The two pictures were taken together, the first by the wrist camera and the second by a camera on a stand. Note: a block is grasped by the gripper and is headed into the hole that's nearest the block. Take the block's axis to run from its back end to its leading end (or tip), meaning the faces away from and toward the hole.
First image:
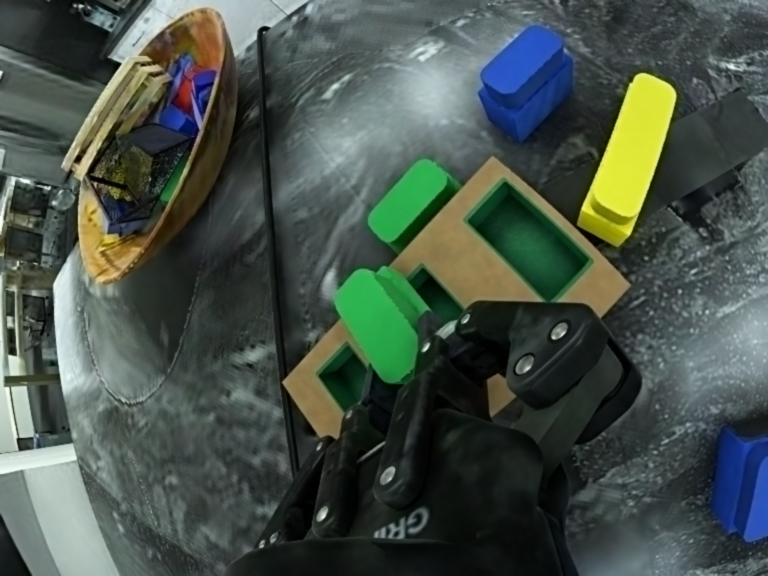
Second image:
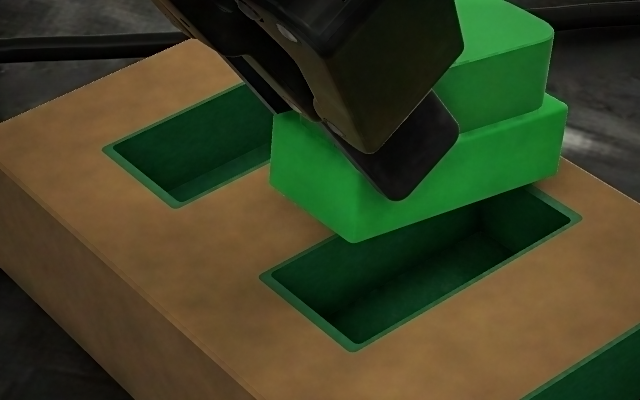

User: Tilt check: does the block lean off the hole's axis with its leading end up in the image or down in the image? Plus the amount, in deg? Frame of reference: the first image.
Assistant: Down, 8.7°

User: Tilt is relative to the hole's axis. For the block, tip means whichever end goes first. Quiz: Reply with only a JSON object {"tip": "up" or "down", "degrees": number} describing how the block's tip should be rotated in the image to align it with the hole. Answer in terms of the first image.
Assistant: {"tip": "up", "degrees": 8.7}

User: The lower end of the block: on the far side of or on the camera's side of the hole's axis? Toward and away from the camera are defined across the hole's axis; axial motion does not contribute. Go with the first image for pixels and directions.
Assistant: Far side

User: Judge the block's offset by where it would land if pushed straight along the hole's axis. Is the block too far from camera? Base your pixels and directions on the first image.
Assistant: Yes

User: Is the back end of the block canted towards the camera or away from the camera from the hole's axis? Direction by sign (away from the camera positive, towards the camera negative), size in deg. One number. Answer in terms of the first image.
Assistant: +6.9

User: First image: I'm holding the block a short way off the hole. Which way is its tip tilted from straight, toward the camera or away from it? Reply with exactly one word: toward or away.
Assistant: toward

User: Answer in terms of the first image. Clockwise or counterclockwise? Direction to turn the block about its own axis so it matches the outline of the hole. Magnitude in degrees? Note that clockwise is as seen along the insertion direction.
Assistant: 0.0°
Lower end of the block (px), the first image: [412, 330]
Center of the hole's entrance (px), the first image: [440, 327]
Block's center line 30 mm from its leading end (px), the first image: [381, 324]
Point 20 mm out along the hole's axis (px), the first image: [428, 328]
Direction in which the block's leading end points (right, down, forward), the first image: [0.55, 0.19, 0.81]
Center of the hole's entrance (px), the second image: [422, 247]
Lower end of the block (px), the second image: [415, 178]
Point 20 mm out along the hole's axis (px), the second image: [419, 176]
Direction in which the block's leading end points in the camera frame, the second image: [-0.08, 0.86, 0.50]
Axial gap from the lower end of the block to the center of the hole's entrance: 10.2 mm
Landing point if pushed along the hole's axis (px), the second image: [417, 213]
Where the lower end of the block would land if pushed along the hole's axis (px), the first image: [418, 329]

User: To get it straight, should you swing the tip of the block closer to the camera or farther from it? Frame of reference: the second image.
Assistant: farther
